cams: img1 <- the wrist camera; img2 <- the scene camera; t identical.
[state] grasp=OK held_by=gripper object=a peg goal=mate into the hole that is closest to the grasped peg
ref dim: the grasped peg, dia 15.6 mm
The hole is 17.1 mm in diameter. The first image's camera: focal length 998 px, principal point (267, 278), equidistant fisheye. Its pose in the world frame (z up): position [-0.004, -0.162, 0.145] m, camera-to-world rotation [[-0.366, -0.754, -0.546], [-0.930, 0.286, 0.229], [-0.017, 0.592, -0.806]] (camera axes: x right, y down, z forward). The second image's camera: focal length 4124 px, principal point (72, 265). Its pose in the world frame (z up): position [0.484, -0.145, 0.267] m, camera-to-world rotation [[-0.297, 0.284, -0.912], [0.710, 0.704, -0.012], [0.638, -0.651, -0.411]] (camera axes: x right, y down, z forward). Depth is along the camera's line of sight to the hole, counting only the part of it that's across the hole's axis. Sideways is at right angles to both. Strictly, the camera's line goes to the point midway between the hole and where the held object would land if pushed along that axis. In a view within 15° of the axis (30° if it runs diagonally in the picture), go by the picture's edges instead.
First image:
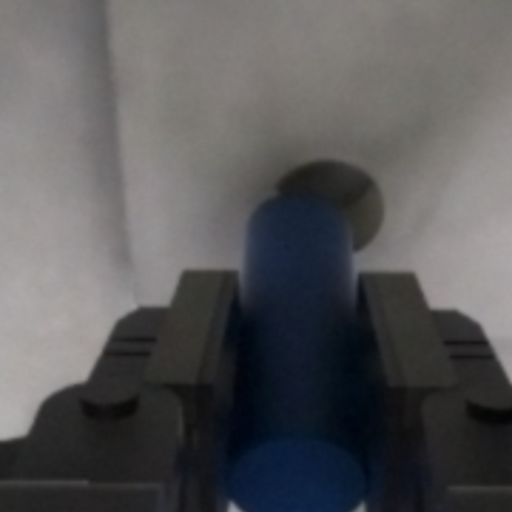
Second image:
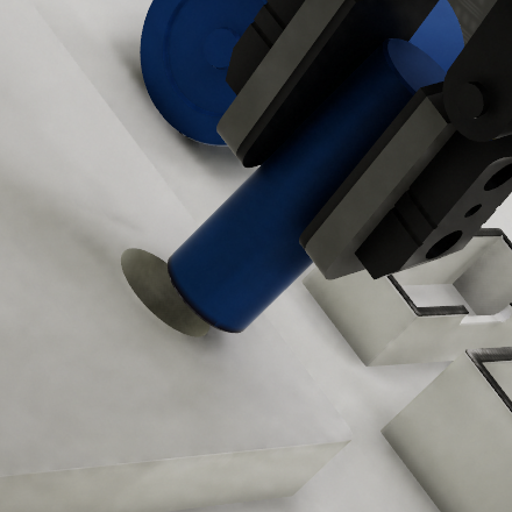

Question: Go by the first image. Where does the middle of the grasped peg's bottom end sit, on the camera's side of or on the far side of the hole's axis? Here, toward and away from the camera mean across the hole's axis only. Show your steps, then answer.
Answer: The first image: leading end at (298, 236), hole at (326, 211)
The second image: leading end at (205, 295), hole at (165, 291)
Let g be the gap along the axis, d the offset away from the first image's camera, and s the offset to the right in the first image
s ≈ -4.2 mm
In the first image it looks 3.4 mm out along the axis: 0.54 g + 0.84 d + 0.02 s = 3.4
In the second image it looks 3.8 mm out along the axis: 0.92 g + 0.38 d + 0.12 s = 3.8
Solving: g = 4.0 mm, d = 1.6 mm
Answer: Far side

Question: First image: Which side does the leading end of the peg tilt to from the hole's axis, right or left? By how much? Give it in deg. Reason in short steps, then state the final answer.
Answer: Leading end at (298, 236)
30 mm back along its center line: (297, 371)
If it were straight, that would be at (299, 374)
The difference has a component of 1.8 px left
At about 8.25 px/mm, that's 1.8 / 8.25 = 0.2 mm
Its tail end leans asin(0.2 / 30) = 0° that way
Answer: 0°

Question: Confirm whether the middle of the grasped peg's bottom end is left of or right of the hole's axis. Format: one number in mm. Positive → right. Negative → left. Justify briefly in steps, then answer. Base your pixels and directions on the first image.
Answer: Leading end at (298, 236), hole at (326, 211)
Gap along the axis ≈ 4.1 mm
Pushed straight in, it lands at (297, 221)
Its miss has a component of 28.6 px left
Scale that way ≈ 6.75 px/mm
Offset = 28.6 / 6.75 = 4.2 mm
Answer: -4.2
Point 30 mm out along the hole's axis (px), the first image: (333, 342)
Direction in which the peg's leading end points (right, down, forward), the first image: [0.03, -0.58, 0.82]
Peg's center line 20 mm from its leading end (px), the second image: (293, 207)
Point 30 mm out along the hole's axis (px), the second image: (298, 158)
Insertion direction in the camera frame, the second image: [-0.64, 0.65, 0.41]
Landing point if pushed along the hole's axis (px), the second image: (187, 312)

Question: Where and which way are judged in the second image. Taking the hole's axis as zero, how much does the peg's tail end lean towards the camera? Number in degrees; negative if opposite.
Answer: 1
